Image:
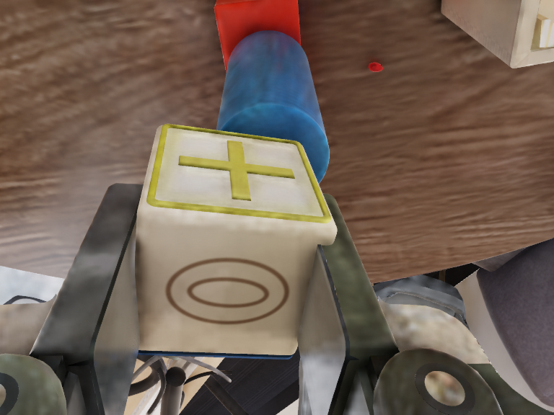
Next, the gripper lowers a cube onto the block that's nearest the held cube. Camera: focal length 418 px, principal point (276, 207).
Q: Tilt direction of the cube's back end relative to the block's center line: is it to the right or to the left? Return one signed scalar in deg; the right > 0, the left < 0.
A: 4
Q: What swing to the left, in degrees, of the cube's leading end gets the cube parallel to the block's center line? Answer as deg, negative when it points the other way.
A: -4
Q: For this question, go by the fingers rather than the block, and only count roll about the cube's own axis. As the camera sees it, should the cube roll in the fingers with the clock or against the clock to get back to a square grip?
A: against the clock
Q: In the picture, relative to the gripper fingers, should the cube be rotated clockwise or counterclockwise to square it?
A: It should be rotated counterclockwise.
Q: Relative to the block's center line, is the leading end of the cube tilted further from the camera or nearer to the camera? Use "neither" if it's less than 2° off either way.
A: further
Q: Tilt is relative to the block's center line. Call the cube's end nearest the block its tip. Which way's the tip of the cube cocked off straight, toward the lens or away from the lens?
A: Away
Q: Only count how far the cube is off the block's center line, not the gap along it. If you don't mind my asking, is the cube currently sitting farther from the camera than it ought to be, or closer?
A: closer
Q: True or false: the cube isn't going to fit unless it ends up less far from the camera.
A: False
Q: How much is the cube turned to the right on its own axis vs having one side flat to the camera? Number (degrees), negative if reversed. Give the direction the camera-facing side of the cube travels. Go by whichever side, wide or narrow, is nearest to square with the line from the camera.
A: 8
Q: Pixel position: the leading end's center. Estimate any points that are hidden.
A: (222, 195)
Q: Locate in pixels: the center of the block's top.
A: (271, 161)
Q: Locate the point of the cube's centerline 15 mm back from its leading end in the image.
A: (223, 235)
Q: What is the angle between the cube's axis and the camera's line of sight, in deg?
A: 30°
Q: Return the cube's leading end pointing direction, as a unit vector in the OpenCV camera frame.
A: [-0.11, -0.53, 0.84]
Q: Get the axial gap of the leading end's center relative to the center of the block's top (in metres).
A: 0.015 m
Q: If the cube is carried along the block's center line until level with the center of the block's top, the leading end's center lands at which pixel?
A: (227, 157)
